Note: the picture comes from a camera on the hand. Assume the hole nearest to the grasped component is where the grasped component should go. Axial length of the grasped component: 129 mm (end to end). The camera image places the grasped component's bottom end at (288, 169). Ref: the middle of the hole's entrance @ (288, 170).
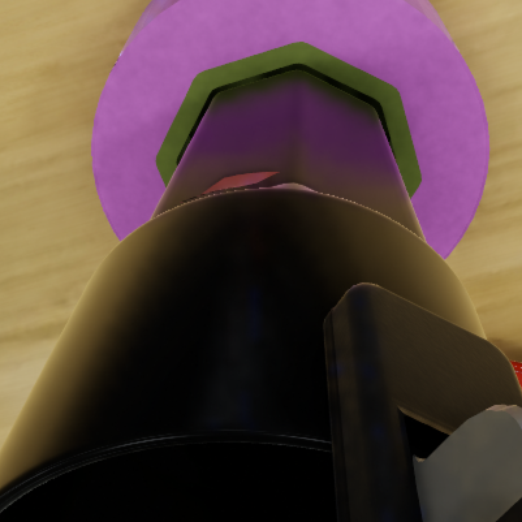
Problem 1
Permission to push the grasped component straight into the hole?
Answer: No. Shift the grasped component 0.28 cm away from the camera. Then push it straight in.
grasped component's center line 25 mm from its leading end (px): (285, 218)
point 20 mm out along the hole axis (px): (289, 208)
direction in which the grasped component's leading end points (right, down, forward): [0.07, -0.49, 0.87]
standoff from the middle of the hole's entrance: 0.46 cm
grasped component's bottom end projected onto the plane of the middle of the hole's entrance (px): (288, 161)
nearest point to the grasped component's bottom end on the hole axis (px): (288, 178)
